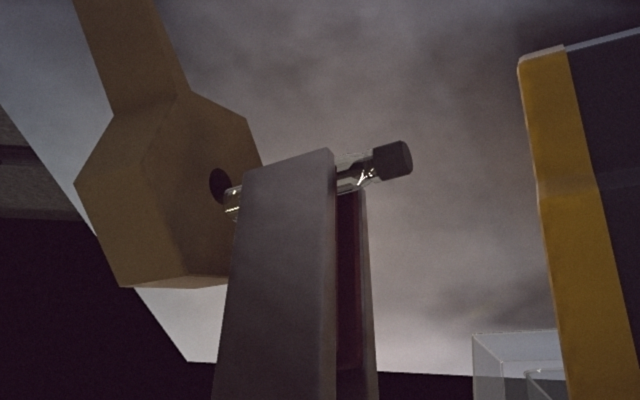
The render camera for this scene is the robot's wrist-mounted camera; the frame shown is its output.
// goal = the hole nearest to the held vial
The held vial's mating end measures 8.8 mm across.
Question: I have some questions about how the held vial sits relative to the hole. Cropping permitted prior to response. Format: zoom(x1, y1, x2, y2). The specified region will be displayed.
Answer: zoom(140, 170, 290, 320)
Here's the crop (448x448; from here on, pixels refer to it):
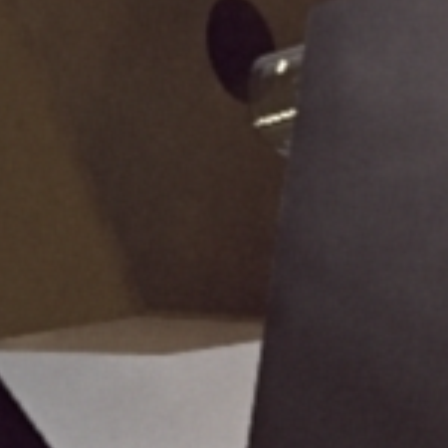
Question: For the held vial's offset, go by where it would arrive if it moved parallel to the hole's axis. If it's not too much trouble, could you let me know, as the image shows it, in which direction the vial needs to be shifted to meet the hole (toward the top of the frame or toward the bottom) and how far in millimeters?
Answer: Toward the top of the frame, 5.4 mm
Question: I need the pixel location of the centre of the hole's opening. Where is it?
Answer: (242, 49)
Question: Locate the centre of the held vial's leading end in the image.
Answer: (273, 106)
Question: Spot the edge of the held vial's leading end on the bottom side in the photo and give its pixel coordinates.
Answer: (287, 156)
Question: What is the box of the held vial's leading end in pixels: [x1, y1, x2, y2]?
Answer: [242, 57, 303, 156]
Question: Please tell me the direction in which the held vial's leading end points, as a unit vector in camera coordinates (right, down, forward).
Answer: [-0.88, 0.23, 0.41]
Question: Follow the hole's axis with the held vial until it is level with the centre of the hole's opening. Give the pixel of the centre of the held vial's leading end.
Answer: (253, 111)
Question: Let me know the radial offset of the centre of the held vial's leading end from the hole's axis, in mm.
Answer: 5.5 mm
